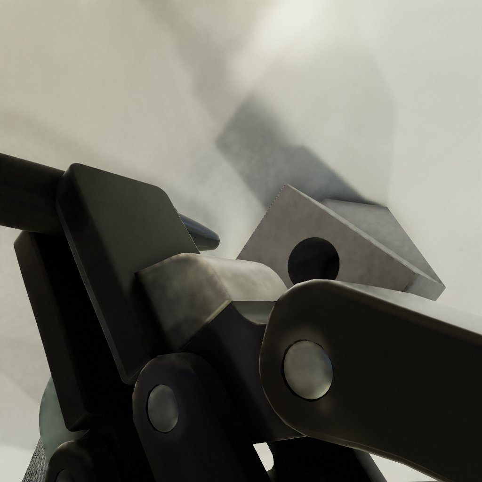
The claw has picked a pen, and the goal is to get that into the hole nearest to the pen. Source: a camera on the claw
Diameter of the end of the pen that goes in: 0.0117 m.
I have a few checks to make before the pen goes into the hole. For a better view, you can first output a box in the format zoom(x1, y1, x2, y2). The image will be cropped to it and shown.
zoom(120, 130, 340, 350)
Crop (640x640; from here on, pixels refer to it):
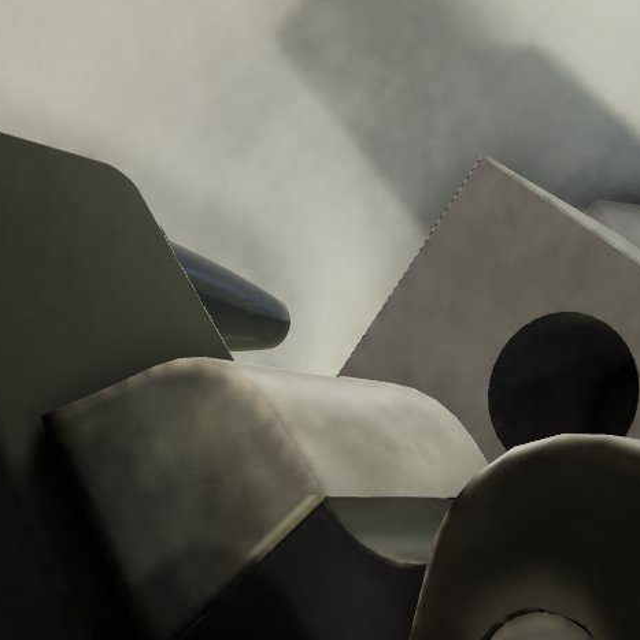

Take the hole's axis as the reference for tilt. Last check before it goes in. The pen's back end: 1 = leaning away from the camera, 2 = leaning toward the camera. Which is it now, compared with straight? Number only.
1

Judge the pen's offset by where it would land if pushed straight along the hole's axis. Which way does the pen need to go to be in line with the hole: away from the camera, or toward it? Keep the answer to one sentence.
It needs to go toward the camera.

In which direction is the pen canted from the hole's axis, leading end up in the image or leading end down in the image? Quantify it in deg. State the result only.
2° up
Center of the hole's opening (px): [560, 392]
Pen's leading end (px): [275, 325]
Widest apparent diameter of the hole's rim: 164 px
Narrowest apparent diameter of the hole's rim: 148 px
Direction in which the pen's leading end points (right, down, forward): [0.62, 0.18, 0.76]
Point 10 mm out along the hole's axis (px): [514, 377]
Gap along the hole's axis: 32.1 mm
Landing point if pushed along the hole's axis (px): [462, 381]
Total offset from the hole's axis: 11.3 mm
